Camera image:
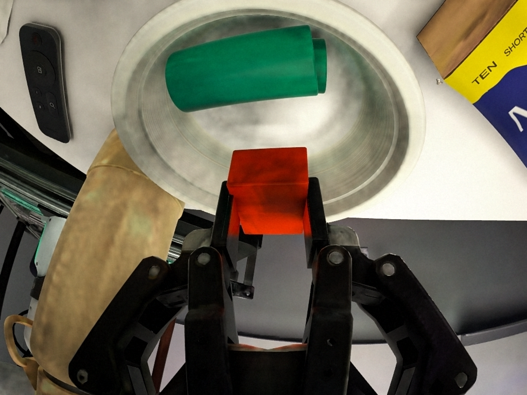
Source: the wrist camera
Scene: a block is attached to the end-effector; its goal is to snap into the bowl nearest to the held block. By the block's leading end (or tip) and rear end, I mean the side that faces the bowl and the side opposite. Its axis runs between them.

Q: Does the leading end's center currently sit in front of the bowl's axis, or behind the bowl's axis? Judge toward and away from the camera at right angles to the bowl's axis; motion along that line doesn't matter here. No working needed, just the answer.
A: behind
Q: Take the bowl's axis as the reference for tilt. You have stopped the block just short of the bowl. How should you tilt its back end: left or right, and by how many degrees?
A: Left, 3.5°
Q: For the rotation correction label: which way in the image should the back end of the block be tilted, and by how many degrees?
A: Left, 3.5°
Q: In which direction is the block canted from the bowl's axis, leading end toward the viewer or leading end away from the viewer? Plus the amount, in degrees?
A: 0.9 deg away
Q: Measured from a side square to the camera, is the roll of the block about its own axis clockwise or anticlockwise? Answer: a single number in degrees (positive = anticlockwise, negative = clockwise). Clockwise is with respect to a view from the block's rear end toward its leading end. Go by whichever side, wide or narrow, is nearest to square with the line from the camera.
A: 5.3
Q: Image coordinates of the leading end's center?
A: (272, 179)
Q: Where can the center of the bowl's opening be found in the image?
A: (259, 156)
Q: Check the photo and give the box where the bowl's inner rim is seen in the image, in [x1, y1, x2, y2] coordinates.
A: [125, 9, 407, 222]
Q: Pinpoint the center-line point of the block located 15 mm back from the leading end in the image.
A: (271, 204)
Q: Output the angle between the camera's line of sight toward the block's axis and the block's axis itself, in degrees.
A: 53.5
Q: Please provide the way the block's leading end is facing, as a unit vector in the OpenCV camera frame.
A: [0.06, -0.84, 0.53]
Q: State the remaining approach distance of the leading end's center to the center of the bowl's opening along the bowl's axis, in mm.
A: 3.4 mm
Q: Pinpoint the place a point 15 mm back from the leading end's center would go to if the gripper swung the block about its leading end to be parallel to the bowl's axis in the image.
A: (269, 204)
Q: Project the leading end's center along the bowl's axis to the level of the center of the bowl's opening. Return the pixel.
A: (273, 174)
